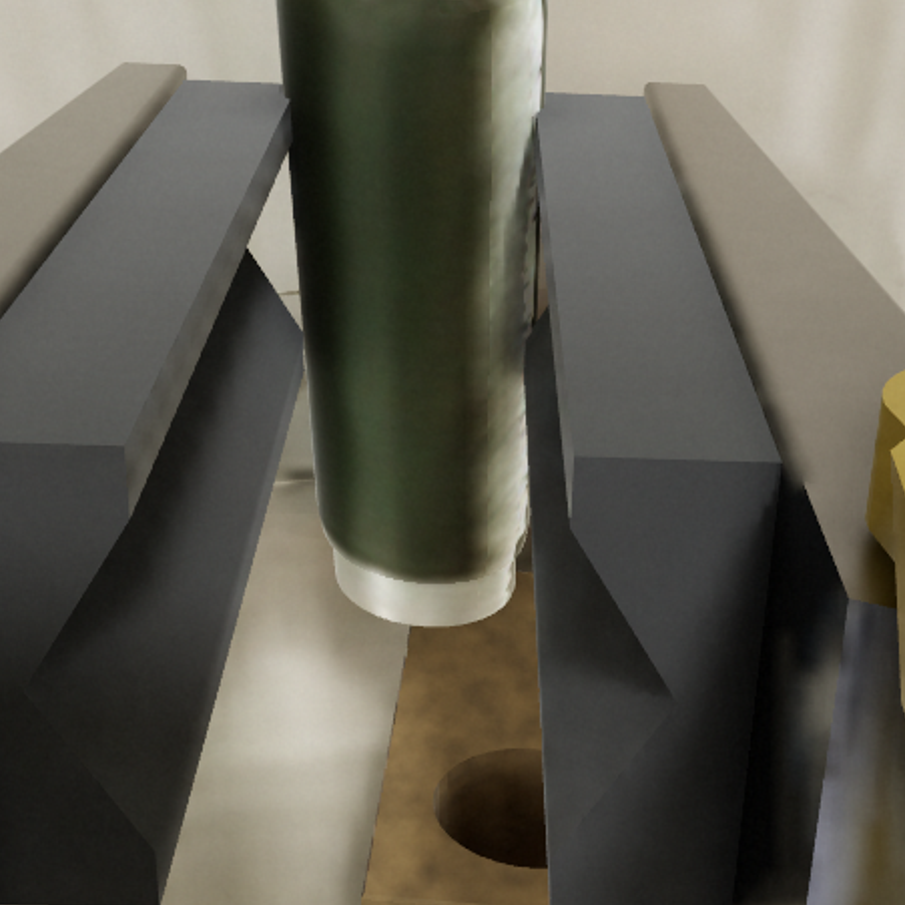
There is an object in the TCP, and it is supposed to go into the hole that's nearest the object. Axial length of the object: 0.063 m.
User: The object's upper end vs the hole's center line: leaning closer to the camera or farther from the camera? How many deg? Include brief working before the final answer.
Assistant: Leading end at [425, 576]
30 mm back along its center line: [418, 283]
If it were straight, that would be at [415, 293]
The difference has a component of 10.7 px farther from the camera
At about 8.99 px/mm, that's 10.7 / 8.99 = 1.2 mm
Its upper end leans asin(1.2 / 30) = 2° that way, so its leading end points closer to the camera
=> farther, 2°
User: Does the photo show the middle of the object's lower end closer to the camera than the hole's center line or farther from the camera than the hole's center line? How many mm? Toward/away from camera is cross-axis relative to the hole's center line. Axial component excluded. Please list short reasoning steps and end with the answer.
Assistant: Leading end at [425, 576], hole at [529, 806]
Gap along the axis ≈ 25.7 mm
Pushed straight in, it lands at [432, 758]
Its miss has a component of 48.9 px farther from the camera
Scale that way ≈ 8.55 px/mm
Offset = 48.9 / 8.55 = 5.7 mm
=> farther, 5.7 mm
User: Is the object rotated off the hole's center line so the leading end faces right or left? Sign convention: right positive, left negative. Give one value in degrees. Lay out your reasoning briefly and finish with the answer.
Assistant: Leading end at [425, 576]
30 mm back along its center line: [418, 283]
If it were straight, that would be at [415, 293]
The difference has a component of 2.6 px right
At about 13.98 px/mm, that's 2.6 / 13.98 = 0.2 mm
Its upper end leans asin(0.2 / 30) = 0° that way
=> 0
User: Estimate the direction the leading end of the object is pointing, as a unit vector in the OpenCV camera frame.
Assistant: [-0.04, 0.64, 0.76]
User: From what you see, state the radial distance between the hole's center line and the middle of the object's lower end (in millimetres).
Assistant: 10.8 mm
